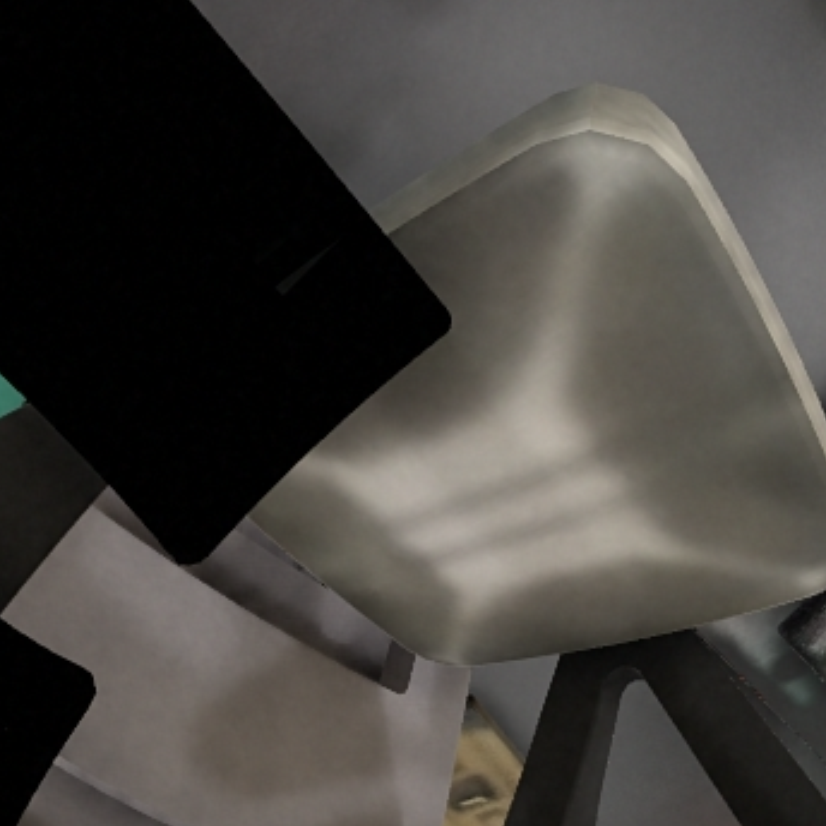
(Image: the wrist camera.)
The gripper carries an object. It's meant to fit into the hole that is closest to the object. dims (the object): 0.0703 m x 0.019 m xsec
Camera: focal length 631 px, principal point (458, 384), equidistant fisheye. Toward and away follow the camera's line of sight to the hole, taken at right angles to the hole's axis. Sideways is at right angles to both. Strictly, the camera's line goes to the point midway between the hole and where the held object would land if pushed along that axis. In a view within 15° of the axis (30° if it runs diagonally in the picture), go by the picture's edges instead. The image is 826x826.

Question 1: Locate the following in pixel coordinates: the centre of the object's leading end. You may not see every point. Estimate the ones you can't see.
(318, 522)
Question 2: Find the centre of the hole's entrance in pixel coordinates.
(260, 559)
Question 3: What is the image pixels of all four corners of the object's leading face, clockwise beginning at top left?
(211, 353), (444, 581), (420, 664), (148, 432)
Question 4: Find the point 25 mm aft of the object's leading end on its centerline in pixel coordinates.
(432, 483)
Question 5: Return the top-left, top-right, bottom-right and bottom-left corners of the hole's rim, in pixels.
(125, 406), (427, 610), (405, 698), (62, 483)
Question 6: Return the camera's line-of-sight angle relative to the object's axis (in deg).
42.3
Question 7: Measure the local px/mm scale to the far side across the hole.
4.5
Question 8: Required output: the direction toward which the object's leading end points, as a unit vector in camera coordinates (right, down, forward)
[-0.78, 0.36, 0.52]
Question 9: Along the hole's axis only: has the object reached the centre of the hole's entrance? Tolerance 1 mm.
No
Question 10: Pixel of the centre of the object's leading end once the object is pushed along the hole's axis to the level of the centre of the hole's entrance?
(276, 559)
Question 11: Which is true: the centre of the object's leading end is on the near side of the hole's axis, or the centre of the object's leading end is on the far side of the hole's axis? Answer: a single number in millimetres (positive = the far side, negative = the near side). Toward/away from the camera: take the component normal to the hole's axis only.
2.7
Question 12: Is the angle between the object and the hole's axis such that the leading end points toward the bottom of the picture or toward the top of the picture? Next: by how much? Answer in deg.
14.9° up
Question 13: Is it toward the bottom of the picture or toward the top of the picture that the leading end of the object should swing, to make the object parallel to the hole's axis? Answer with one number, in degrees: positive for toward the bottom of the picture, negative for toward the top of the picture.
14.9
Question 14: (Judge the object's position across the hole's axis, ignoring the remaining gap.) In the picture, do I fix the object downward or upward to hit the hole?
Fix it upward in the picture.
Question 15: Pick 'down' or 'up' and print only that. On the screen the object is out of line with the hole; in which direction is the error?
down
